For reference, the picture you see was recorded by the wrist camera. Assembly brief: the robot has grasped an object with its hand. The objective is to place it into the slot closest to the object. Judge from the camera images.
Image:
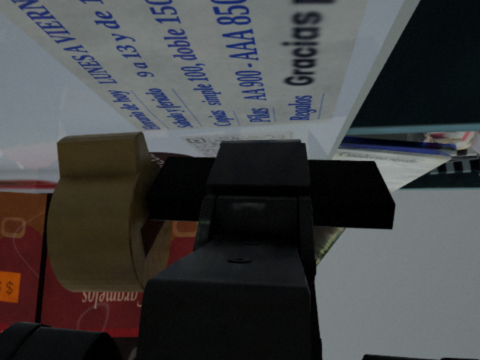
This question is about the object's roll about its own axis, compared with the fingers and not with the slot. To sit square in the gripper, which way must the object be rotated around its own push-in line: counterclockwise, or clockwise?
It must be rotated clockwise, by 9 degrees.
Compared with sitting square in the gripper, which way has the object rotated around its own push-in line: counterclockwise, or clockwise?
It has rotated counterclockwise, by 9 degrees.
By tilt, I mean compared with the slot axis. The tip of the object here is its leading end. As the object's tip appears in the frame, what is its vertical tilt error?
Tip tilted up
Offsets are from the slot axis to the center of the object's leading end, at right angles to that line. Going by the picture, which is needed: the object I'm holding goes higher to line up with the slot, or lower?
lower
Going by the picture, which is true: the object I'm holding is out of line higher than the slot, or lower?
higher
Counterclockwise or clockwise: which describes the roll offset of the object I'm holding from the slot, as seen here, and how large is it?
Counterclockwise, 11°.
